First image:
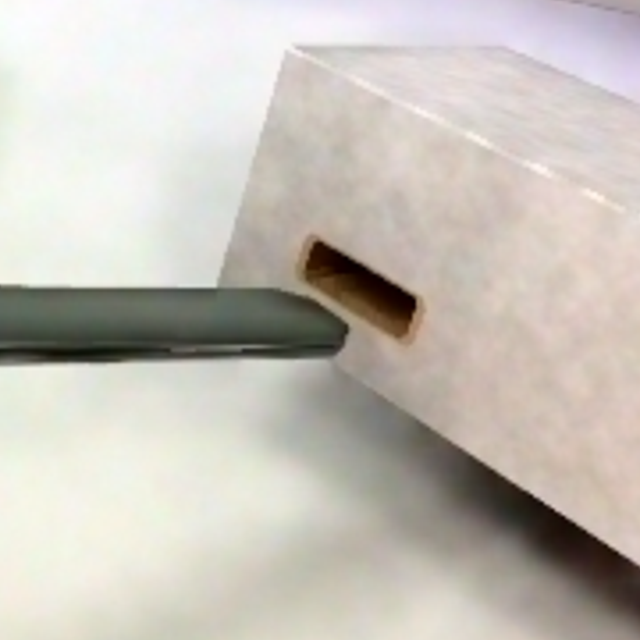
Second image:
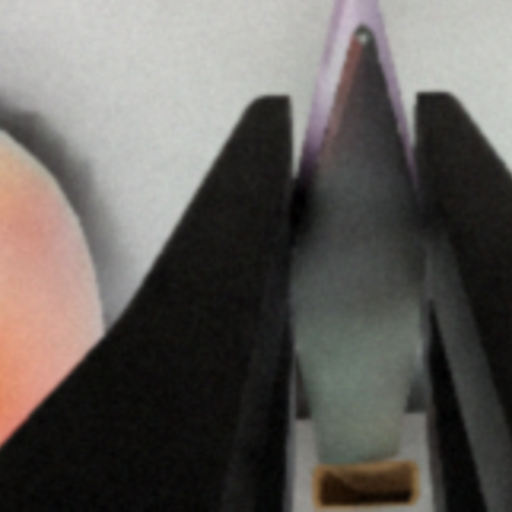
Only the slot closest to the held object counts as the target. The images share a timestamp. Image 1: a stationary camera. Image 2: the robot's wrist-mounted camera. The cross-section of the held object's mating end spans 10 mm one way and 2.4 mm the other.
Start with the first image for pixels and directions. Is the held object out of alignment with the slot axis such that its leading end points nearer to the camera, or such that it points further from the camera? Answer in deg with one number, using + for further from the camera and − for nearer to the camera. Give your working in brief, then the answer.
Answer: If it were straight, the held object would be seen about 40° from end-on
It's seen about 52° from end-on
Its rear end leans 52 - 40 = 12° further from the camera, so its leading end points nearer to the camera
So: -12
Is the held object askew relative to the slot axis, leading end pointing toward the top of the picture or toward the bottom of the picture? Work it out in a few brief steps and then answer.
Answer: Leading end at (327, 322)
20 mm back along its center line: (118, 320)
If it were straight, that would be at (156, 359)
The difference has a component of 45.8 px toward the top of the picture
At about 13.37 px/mm, that's 45.8 / 13.37 = 3.4 mm
Its rear end leans asin(3.4 / 20) = 10° that way, so its leading end points toward the bottom of the picture
So: Down
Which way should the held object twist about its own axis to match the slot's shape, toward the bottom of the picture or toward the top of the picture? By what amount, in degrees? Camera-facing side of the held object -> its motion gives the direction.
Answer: Down, 4°
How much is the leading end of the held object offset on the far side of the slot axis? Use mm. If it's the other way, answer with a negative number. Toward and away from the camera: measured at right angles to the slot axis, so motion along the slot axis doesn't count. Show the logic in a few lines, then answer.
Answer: The first image: leading end at (327, 322), slot at (358, 288)
The second image: leading end at (357, 453), slot at (365, 485)
Let g be the gap along the axis, d the offset away from the first image's camera, and s the offset downward in the first image
s ≈ 2.3 mm
In the first image it looks 3.0 mm out along the axis: 0.62 g + 0.79 d - 0.01 s = 3.0
In the second image it looks -2.3 mm across the axis (down is positive): -0.93 d - 0.37 s = -2.3
Solving: g = 2.9 mm, d = 1.6 mm
So: 1.6
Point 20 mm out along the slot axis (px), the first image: (192, 319)
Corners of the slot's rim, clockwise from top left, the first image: (314, 236), (419, 298), (403, 342), (301, 278)
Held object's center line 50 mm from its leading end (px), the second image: (358, 358)
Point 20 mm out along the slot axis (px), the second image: (319, 452)
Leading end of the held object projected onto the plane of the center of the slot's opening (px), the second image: (364, 458)
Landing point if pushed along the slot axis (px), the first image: (349, 317)
